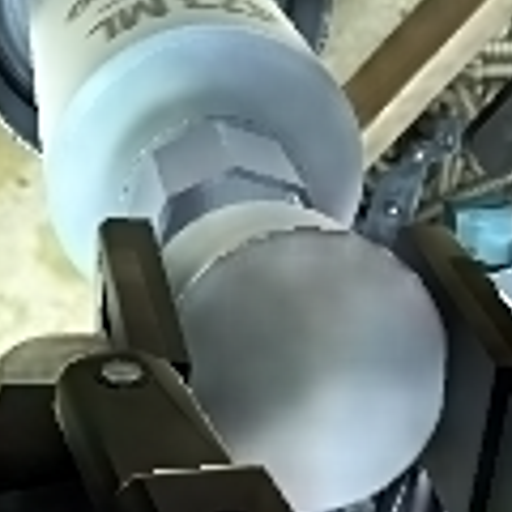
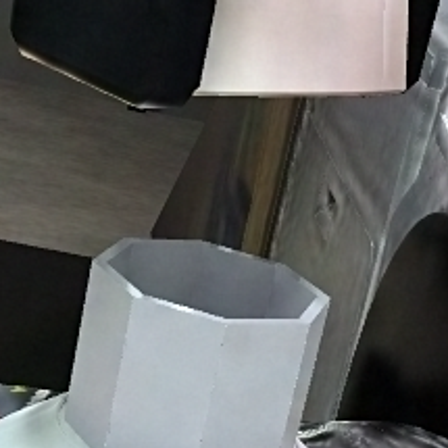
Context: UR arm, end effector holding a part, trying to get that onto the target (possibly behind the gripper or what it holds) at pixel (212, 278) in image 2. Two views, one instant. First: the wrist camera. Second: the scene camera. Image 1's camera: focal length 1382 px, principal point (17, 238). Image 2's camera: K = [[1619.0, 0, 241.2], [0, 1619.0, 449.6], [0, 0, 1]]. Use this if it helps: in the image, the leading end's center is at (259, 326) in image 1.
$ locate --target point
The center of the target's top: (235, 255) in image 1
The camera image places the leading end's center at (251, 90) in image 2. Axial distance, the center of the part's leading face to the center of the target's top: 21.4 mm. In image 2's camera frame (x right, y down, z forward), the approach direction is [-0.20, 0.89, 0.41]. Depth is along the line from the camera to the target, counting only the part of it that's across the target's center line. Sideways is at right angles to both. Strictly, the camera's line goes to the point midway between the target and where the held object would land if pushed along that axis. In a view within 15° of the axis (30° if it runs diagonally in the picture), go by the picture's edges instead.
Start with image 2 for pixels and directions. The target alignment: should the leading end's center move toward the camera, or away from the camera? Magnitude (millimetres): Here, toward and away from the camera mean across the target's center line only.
1 mm away
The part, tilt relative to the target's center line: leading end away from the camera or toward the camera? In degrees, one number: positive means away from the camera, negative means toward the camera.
-10
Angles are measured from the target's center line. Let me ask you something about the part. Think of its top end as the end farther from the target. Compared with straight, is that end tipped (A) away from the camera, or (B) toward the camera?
A
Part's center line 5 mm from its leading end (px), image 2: (252, 41)
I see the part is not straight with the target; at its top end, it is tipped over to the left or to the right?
It is tipped to the left.
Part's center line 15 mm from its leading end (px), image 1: (284, 352)
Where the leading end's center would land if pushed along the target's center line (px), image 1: (232, 257)
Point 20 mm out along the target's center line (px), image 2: (249, 103)
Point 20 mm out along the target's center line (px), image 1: (261, 319)
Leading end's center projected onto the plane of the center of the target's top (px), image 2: (211, 280)
